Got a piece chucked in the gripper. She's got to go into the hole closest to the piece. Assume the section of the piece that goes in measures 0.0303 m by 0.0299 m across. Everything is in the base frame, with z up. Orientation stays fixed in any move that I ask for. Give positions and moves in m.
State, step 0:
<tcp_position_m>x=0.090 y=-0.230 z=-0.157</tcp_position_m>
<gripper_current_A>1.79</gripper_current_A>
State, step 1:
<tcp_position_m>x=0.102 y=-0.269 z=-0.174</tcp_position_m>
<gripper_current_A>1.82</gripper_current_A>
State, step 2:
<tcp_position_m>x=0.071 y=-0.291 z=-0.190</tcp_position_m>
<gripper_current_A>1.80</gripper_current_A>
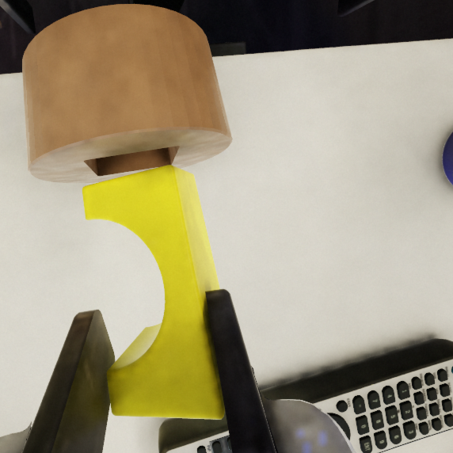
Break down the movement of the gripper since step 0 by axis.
x=-0.019 y=-0.061 z=-0.033
